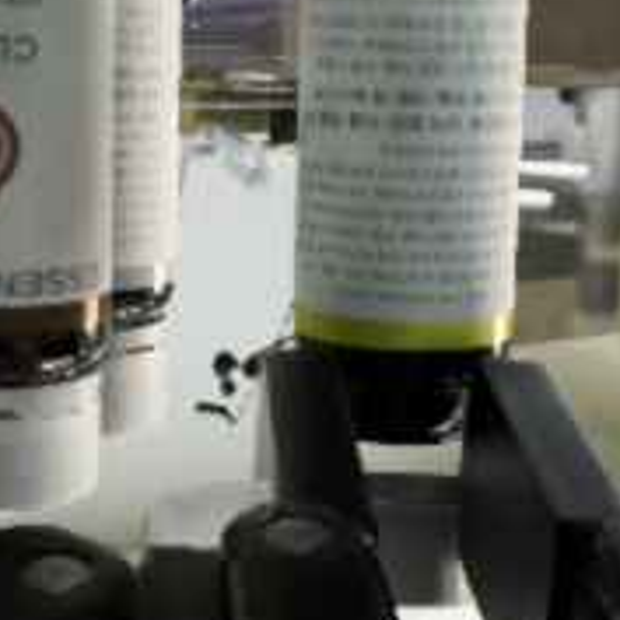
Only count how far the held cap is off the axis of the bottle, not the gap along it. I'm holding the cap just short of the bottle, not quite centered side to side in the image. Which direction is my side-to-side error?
Leftward.
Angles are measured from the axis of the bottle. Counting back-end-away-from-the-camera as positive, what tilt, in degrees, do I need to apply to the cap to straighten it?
17 degrees
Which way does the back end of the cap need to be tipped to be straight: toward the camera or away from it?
The back end needs to be tipped away from the camera.
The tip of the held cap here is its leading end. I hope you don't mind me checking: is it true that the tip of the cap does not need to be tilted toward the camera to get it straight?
No
